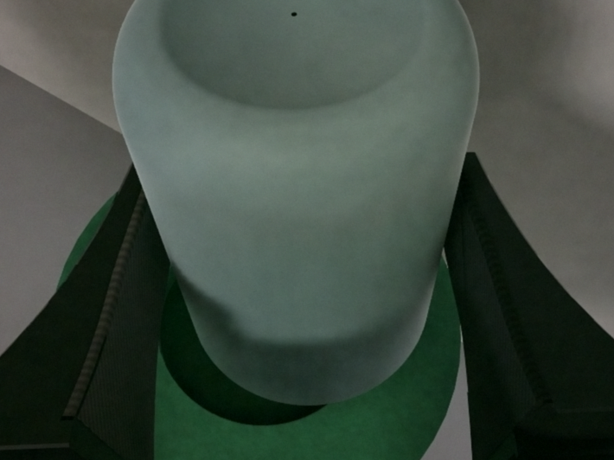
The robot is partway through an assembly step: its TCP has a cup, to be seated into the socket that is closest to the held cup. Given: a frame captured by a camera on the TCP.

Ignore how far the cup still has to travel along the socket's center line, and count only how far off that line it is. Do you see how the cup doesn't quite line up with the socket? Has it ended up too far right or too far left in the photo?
It's ended up too far right.

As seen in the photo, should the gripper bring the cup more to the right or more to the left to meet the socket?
It should bring it more to the left.
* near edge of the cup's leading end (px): [273, 401]
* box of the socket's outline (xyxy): [156, 217, 369, 425]

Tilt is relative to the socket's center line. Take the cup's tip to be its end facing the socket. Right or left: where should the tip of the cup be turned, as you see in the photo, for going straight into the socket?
left

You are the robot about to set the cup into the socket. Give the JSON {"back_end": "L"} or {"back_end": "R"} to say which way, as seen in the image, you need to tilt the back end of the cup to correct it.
{"back_end": "R"}
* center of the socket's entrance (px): [265, 314]
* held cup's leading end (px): [310, 288]
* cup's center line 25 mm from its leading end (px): [307, 246]
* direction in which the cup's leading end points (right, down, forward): [0.00, 0.55, 0.83]

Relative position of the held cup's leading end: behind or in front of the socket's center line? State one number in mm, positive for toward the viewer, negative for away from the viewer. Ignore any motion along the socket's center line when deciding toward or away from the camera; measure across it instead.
-3

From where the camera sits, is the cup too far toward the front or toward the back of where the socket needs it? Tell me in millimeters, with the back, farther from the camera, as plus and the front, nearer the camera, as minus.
+3 mm
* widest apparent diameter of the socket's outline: 214 px
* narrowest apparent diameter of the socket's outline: 207 px

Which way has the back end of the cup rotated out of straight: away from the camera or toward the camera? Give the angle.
Away from the camera, 7.1°
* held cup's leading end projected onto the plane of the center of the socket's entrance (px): [299, 315]
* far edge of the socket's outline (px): [295, 221]
